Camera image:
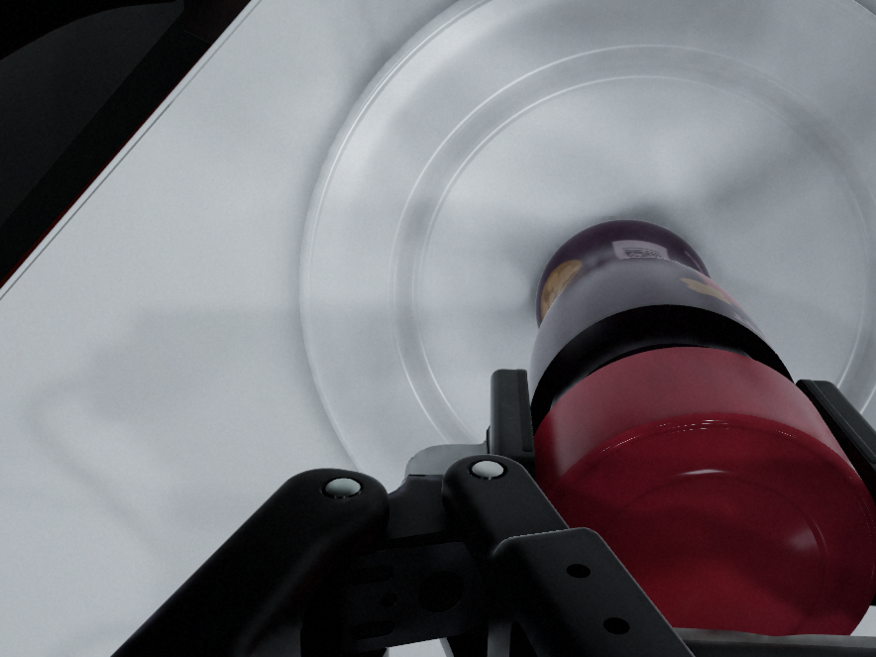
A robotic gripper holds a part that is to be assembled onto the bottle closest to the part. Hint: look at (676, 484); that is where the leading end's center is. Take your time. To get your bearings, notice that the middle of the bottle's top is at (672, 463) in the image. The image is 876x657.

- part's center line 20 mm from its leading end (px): (701, 565)
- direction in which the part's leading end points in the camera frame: [0.04, -0.37, 0.93]
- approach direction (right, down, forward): [0.09, -0.22, 0.97]
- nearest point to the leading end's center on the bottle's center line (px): (677, 479)
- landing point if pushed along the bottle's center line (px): (671, 468)

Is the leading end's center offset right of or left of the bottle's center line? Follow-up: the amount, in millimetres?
0 mm

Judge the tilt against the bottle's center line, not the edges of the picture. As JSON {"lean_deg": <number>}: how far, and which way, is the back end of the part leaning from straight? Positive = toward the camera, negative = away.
{"lean_deg": -8.8}

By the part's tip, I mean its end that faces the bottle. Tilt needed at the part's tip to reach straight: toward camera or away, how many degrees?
Away, 8.8°

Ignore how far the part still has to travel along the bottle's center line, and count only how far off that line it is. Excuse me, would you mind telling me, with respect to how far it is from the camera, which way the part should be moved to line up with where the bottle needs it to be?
Nearer the camera

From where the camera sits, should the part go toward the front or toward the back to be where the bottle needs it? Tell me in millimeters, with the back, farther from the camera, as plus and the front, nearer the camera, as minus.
-1 mm
